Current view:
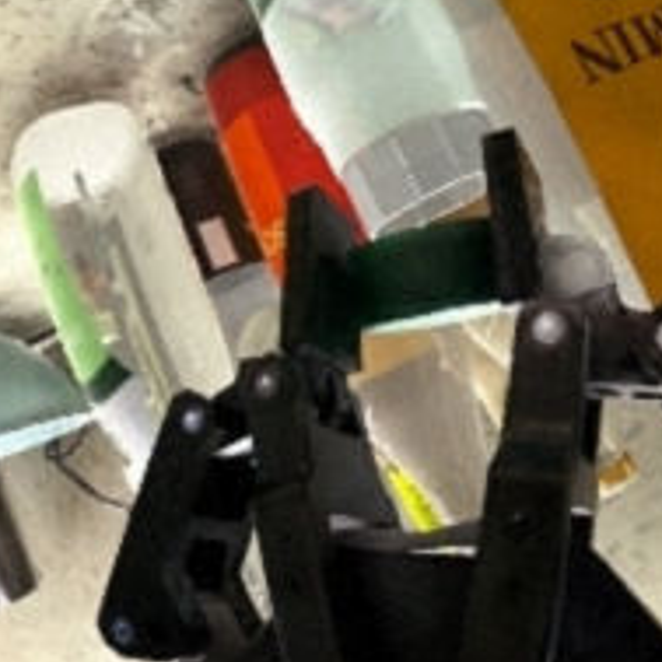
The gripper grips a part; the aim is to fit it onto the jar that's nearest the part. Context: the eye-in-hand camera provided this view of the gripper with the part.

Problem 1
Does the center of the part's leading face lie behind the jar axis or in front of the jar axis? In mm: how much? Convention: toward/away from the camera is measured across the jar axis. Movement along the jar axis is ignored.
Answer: Can't tell exactly from this view: probably between 10 mm in front and 11 mm behind. A closer look or another angle would help.
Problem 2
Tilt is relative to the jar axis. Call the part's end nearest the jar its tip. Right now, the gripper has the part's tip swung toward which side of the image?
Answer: Right
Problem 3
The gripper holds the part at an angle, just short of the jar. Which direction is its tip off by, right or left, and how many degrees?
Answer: Right, 14 degrees
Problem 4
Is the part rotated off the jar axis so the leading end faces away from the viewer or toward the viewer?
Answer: Away
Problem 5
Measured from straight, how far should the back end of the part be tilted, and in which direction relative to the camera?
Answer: 6°, away from the camera
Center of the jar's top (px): [442, 203]
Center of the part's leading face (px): [435, 241]
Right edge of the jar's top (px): [514, 166]
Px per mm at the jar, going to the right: 4.5
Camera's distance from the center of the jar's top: 13.9 cm
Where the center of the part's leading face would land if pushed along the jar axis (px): [422, 217]
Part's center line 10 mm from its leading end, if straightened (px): [454, 281]
